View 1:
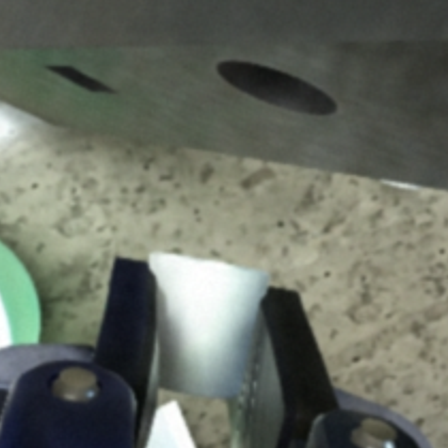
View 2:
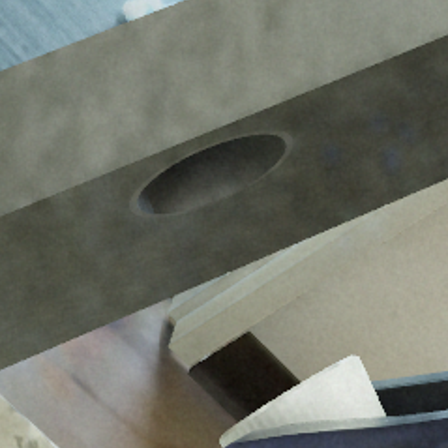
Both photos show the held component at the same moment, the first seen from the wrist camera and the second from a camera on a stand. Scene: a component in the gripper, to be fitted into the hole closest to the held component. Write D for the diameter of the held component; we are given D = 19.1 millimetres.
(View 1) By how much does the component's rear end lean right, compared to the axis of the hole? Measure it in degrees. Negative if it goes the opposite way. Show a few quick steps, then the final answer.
Leading end at [210, 262]
10 mm back along its center line: [199, 326]
If it were straight, that would be at [187, 323]
The difference has a component of 11.8 px right
At about 6.53 px/mm, that's 11.8 / 6.53 = 1.8 mm
Its rear end leans asin(1.8 / 10) = 10° that way, so its leading end points left
Answer: +10

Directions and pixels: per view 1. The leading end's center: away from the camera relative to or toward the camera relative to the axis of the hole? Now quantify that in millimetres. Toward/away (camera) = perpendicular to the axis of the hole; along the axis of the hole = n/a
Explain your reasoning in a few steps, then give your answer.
View 1: leading end at [210, 262], hole at [276, 89]
View 2: leading end at [287, 395], hole at [212, 175]
Let g be the gap along the axis, d the offset away from view 1's camera, and s the offset to the right in view 1
s ≈ 0.0 mm
In view 1 it looks 28.2 mm out along the axis: 0.96 g + 0.26 d = 28.2
In view 2 it looks -2.1 mm across the axis (right is positive): -0.8 d + 0.6 s = -2.1
Solving: g = 28.7 mm, d = 2.6 mm
Answer: Away, 2.6 mm

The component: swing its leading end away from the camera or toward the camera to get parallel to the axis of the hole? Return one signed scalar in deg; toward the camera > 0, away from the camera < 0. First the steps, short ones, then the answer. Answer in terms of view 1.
If it were straight, the component would be seen about 89° from end-on
It's seen about 88° from end-on
Its rear end leans 89 - 88 = 1° toward the camera, so its leading end points away from the camera
Answer: +1
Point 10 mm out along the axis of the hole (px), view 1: [253, 149]
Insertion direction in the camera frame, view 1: [0.35, -0.93, 0.09]
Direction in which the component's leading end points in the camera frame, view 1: [0.18, -0.98, 0.11]
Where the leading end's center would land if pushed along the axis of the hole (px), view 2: [198, 185]
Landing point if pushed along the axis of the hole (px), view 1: [274, 93]

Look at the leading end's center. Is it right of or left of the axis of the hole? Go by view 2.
Left

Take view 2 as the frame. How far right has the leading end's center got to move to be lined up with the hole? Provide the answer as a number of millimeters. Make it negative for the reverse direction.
+2.1

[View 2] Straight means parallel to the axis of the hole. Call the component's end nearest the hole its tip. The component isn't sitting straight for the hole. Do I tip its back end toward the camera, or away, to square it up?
Toward

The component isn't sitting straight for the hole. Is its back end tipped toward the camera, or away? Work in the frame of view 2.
Away
